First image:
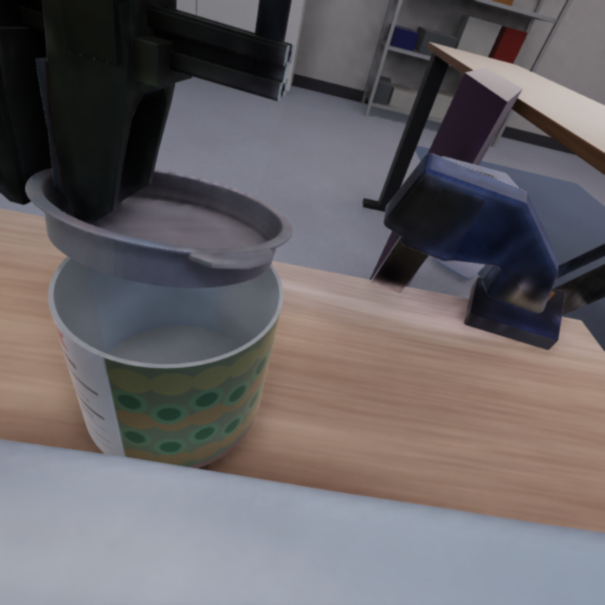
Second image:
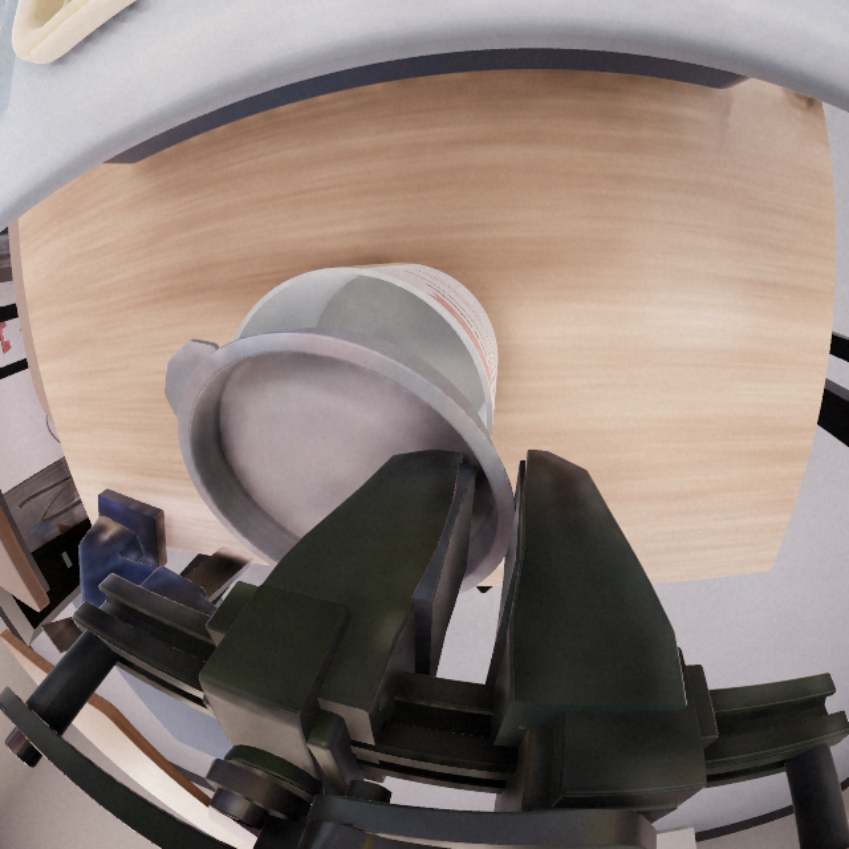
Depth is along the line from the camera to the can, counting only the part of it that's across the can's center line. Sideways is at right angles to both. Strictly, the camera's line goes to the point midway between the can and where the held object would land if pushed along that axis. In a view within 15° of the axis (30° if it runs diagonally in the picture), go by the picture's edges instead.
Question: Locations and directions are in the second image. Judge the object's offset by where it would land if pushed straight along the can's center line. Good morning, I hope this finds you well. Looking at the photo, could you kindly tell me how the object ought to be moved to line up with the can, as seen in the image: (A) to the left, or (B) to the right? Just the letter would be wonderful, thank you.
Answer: A
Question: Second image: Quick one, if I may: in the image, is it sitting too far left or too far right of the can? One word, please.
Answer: right
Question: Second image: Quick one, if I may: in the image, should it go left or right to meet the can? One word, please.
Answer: left
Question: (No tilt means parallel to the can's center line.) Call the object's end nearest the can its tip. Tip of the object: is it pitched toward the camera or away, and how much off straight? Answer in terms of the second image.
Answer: Toward, 11°
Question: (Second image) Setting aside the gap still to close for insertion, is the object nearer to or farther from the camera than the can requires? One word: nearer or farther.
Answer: farther
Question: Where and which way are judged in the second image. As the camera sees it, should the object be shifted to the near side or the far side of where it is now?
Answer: the near side
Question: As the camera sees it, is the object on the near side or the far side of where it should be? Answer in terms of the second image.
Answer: the far side
